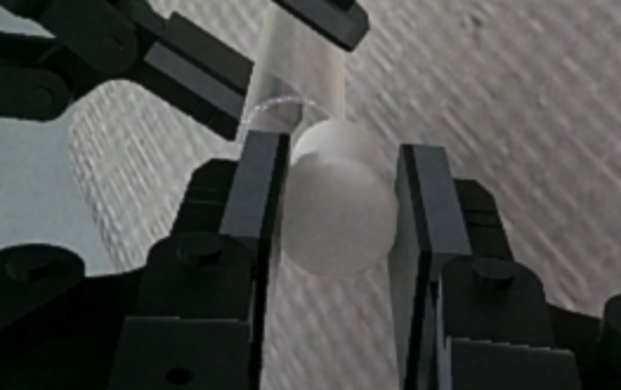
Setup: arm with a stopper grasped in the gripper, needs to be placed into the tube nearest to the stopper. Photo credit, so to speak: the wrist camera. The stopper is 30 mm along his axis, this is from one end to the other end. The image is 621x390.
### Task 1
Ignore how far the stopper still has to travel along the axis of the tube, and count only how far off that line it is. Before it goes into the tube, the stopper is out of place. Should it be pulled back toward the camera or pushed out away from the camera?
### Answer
Pulled back
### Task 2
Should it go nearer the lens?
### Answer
Yes
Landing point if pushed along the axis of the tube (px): (337,159)
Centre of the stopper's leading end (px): (337,161)
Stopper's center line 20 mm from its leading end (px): (337,198)
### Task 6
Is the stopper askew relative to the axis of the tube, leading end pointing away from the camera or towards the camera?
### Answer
Away
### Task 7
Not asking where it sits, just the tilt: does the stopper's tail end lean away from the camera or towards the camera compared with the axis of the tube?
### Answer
Towards
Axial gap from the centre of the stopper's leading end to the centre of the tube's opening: 1.2 mm
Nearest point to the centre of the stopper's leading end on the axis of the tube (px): (290,152)
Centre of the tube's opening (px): (290,150)
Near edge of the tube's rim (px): (293,103)
